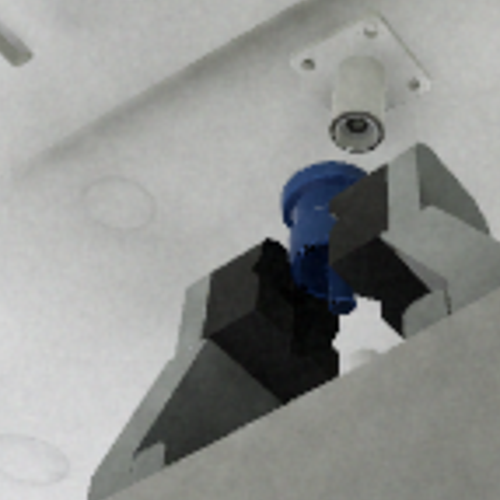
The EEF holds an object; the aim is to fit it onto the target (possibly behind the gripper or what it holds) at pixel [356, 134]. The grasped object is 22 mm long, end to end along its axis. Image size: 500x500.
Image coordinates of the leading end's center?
(328, 195)
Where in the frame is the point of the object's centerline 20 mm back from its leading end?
(341, 295)
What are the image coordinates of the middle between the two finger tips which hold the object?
(335, 239)
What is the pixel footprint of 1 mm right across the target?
6.5
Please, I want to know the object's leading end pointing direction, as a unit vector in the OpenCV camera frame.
[-0.07, -0.72, 0.69]
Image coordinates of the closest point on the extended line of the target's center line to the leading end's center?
(353, 181)
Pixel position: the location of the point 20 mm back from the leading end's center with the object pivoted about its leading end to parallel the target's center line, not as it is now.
(318, 296)
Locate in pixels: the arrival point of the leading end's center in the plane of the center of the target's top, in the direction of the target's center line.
(333, 148)
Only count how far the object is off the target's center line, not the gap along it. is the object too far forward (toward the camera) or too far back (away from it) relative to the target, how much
too far back, 3.3 mm
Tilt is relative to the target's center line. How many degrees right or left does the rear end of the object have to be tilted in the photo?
9° left.
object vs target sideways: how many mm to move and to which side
3.4 mm, right
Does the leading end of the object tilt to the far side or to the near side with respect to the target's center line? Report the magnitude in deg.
Far side, 1°
